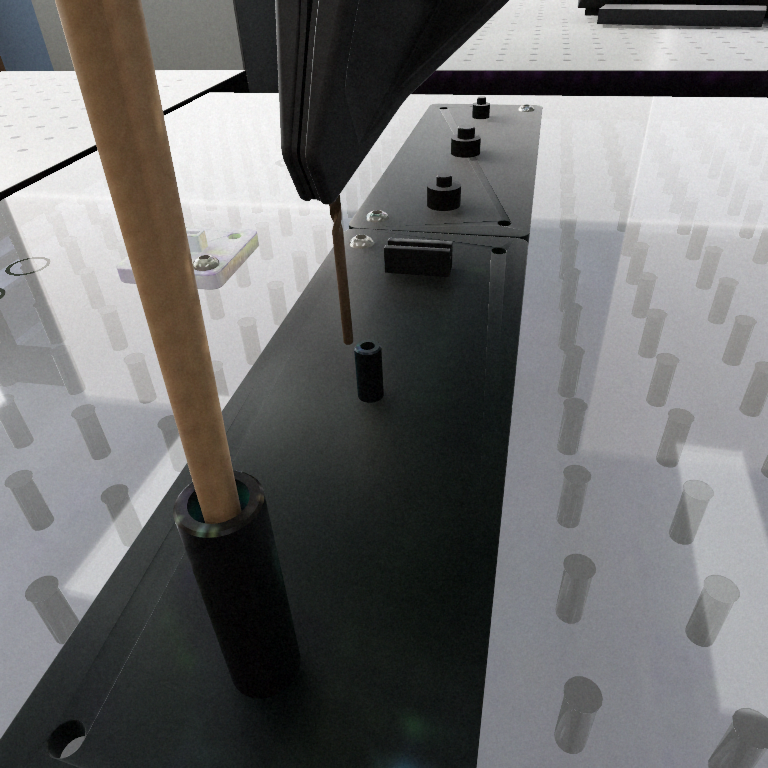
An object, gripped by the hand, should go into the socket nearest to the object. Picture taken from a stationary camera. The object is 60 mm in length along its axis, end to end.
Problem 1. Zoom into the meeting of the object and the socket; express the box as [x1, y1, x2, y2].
[270, 220, 440, 390]
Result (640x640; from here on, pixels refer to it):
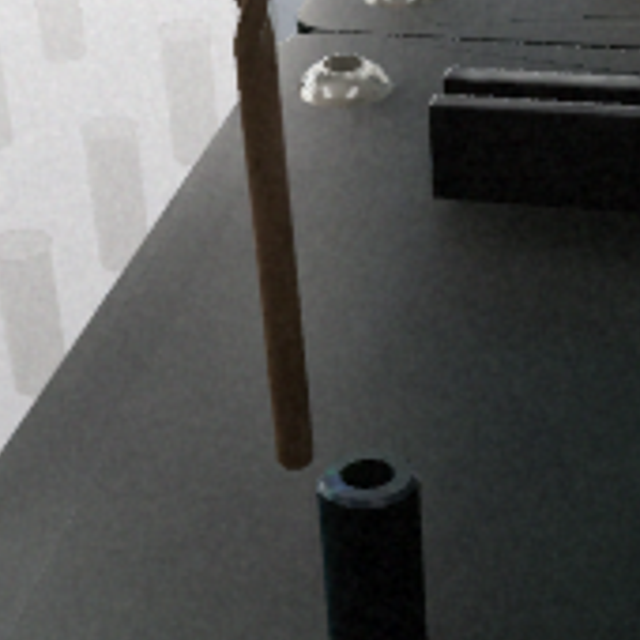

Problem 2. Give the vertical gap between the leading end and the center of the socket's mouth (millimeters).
3

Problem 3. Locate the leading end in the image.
(295, 459)

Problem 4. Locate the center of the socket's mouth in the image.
(367, 474)

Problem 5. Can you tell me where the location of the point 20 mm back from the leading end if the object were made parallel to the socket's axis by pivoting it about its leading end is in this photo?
(269, 160)

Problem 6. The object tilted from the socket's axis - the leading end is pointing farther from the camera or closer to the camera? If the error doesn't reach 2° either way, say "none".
farther

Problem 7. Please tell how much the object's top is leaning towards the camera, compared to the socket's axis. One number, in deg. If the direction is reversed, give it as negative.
7

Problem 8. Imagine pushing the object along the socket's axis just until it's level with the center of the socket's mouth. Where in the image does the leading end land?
(298, 494)

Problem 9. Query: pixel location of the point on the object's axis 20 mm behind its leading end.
(268, 181)

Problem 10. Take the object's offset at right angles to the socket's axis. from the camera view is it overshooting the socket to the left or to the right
to the left

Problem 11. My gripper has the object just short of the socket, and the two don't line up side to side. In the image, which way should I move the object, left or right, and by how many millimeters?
Right, 4 mm

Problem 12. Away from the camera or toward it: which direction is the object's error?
Toward the camera.

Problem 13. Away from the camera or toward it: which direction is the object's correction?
Away from the camera.
